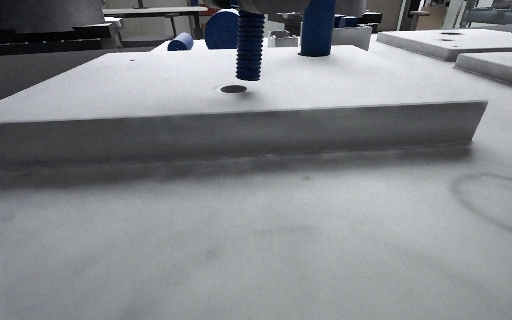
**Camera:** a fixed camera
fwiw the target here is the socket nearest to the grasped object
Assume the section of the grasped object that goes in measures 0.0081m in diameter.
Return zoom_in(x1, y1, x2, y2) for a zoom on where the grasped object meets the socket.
zoom_in(190, 0, 340, 150)
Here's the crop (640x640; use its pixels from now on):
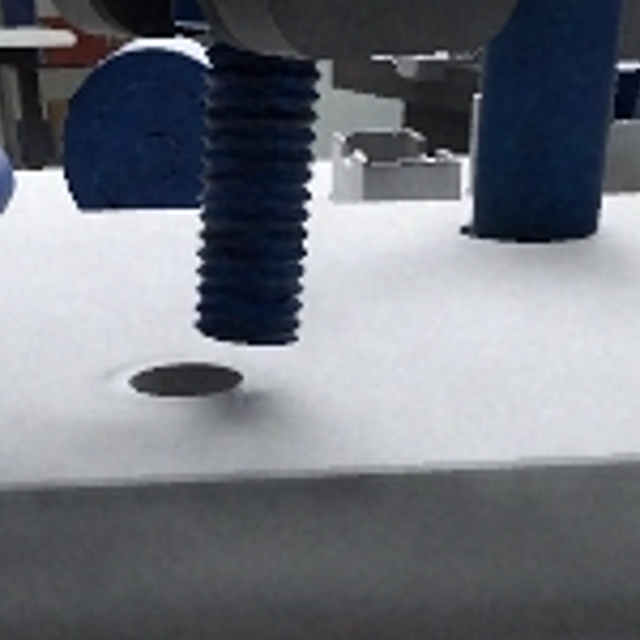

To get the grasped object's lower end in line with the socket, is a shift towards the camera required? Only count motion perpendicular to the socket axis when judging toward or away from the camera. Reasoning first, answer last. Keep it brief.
Lower end at [246, 334], socket at [185, 378]
Gap along the axis ≈ 4.1 mm
Pushed straight in, it lands at [248, 388]
Its miss has a component of 12.3 px towards the camera
Scale that way ≈ 3.72 px/mm
Offset = 12.3 / 3.72 = 3.3 mm
Answer: No

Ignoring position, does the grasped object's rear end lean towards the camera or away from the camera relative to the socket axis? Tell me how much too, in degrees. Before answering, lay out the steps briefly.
If it were straight, the grasped object would be seen about 76° from end-on
It's seen about 79° from end-on
Its rear end leans 79 - 76 = 3° away from the camera, so its lower end points towards the camera
Answer: Away, 3 deg

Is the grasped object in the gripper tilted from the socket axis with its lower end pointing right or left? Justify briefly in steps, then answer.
Lower end at [246, 334]
10 mm back along its center line: [255, 192]
If it were straight, that would be at [241, 193]
The difference has a component of 14.3 px right
At about 13.92 px/mm, that's 14.3 / 13.92 = 1.0 mm
Its rear end leans asin(1.0 / 10) = 6° that way, so its lower end points left
Answer: Left

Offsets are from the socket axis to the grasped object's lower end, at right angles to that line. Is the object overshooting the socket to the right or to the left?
right

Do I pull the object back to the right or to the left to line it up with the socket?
left

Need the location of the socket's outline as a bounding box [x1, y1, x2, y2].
[128, 362, 241, 395]

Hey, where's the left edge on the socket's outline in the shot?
[128, 380]

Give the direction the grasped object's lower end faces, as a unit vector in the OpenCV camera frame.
[-0.08, 0.88, 0.47]

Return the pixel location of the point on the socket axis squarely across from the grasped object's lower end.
[181, 326]
